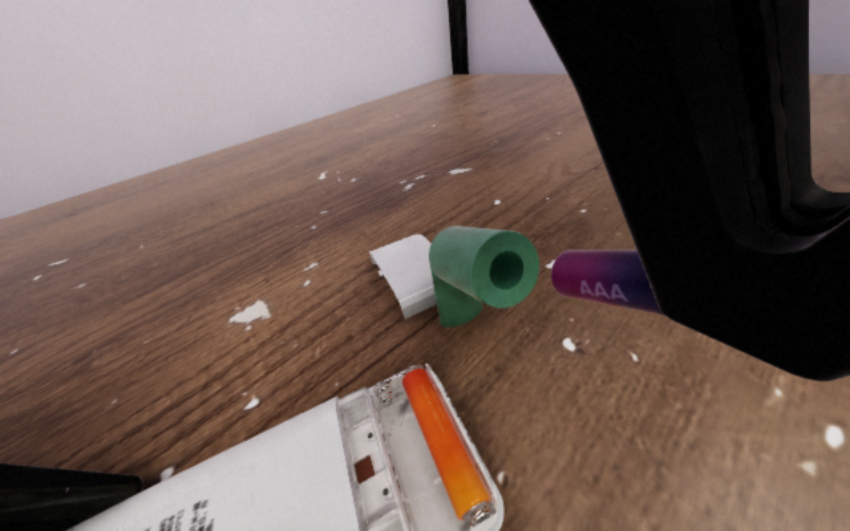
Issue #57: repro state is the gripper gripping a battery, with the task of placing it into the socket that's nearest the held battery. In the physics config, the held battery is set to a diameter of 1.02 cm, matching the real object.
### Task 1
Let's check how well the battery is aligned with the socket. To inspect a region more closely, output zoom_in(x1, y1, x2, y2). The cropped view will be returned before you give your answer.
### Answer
zoom_in(440, 180, 670, 410)
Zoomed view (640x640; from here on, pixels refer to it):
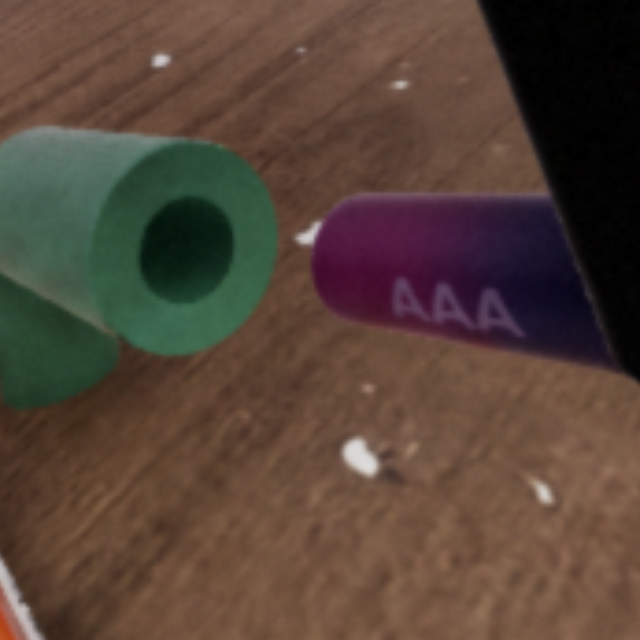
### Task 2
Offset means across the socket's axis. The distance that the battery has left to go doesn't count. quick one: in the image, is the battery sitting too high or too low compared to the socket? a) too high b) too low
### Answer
a
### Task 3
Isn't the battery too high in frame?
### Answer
Yes
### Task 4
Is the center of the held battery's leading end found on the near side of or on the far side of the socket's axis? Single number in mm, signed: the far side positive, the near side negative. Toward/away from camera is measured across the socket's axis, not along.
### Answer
-1.0
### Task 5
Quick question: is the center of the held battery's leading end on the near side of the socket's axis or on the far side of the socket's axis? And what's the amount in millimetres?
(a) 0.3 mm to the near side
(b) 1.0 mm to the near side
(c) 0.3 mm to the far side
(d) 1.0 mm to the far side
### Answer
b
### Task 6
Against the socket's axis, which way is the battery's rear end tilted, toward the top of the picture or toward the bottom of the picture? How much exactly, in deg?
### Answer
Up, 7°
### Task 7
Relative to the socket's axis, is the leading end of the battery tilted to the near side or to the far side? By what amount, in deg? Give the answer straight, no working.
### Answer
0°
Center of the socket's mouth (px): [187, 251]
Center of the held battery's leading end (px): [355, 259]
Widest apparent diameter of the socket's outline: 111 px
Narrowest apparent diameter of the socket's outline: 93 px
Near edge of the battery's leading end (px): [305, 244]
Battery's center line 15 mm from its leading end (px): [550, 277]
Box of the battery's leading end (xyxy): [304, 194, 403, 323]
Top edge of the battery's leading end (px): [368, 195]
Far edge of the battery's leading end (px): [401, 272]
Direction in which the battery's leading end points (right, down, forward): [-0.35, -0.05, 0.94]
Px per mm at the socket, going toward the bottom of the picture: 9.5
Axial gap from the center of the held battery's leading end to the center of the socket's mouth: 22.8 mm
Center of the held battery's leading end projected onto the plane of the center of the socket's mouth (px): [188, 218]
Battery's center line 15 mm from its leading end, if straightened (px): [541, 304]
